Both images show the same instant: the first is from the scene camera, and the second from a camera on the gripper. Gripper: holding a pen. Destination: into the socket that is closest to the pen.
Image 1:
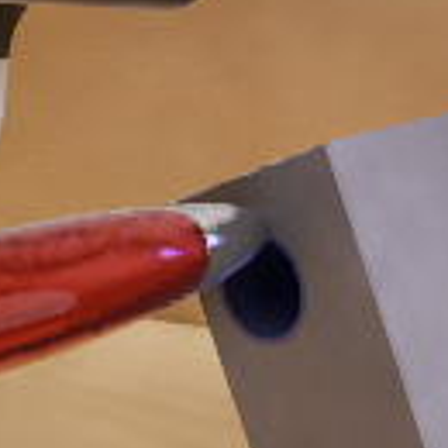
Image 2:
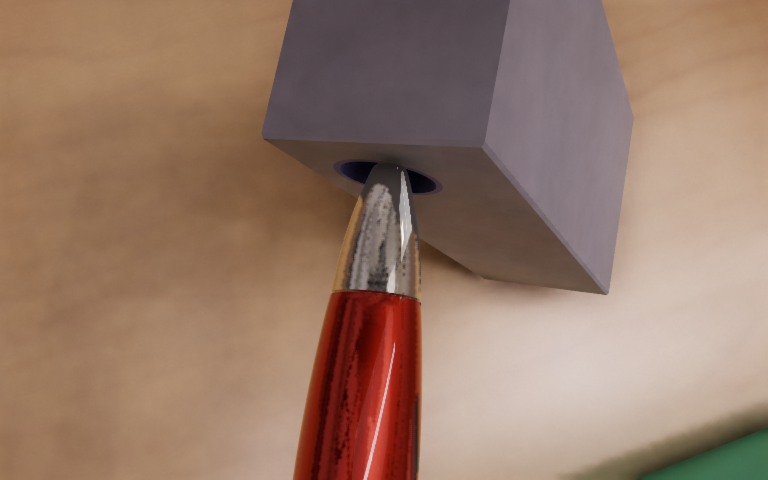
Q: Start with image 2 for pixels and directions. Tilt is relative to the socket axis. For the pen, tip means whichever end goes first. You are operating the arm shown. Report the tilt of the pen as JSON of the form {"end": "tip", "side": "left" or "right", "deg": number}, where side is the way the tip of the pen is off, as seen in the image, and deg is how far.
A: {"end": "tip", "side": "left", "deg": 5}
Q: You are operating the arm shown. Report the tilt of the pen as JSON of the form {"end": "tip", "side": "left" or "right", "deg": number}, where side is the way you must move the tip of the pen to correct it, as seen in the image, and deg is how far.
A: {"end": "tip", "side": "right", "deg": 5}
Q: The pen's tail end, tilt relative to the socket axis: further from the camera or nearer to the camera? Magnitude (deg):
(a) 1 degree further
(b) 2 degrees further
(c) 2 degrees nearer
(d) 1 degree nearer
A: c
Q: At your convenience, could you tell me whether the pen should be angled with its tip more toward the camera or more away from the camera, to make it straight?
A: Toward
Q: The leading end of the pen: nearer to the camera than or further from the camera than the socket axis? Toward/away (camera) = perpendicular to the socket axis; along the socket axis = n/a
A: Nearer
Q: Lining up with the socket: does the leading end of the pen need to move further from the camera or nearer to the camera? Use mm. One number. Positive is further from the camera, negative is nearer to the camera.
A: 7
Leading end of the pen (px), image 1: [260, 227]
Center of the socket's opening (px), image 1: [260, 287]
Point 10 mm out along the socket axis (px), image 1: [199, 306]
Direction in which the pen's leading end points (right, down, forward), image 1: [0.48, -0.22, 0.85]
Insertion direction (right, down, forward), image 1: [0.56, -0.23, 0.80]
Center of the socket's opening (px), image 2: [387, 178]
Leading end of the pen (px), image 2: [390, 166]
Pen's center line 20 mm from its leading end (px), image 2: [372, 342]
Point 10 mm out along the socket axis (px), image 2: [372, 256]
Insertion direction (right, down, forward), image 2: [0.19, -0.97, 0.17]
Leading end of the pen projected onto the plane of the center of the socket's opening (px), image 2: [391, 162]
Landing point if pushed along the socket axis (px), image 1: [263, 226]
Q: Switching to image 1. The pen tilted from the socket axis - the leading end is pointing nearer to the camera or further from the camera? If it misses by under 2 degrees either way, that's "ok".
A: Further
